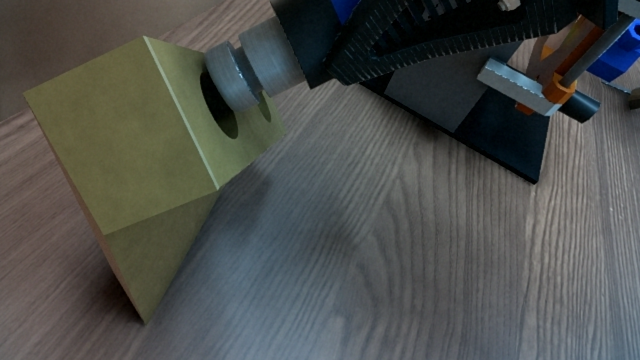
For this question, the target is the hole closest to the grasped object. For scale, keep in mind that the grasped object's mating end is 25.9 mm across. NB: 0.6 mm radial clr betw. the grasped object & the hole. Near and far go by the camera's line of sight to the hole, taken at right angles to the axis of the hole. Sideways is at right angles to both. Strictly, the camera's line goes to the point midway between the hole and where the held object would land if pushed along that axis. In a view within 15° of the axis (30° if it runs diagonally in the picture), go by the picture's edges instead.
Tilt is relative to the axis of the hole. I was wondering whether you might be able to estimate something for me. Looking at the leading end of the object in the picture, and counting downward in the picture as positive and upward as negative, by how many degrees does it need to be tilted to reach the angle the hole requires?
-3°
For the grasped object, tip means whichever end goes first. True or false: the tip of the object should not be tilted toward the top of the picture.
False
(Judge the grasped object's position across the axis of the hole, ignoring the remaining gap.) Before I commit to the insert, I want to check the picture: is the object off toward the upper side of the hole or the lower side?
It's off toward the upper side in the picture.
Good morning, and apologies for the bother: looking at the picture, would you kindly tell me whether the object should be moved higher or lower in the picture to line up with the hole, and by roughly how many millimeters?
Lower, by 7.3 mm
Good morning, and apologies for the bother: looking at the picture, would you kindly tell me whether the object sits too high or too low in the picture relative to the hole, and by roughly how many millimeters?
Too high, by 7.3 mm
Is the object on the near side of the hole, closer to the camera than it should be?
No
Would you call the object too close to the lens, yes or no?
No
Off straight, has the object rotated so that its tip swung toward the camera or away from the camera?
Toward the camera
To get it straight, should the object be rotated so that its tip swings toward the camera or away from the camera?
Away from the camera
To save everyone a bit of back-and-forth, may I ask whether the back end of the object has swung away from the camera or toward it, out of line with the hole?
Away
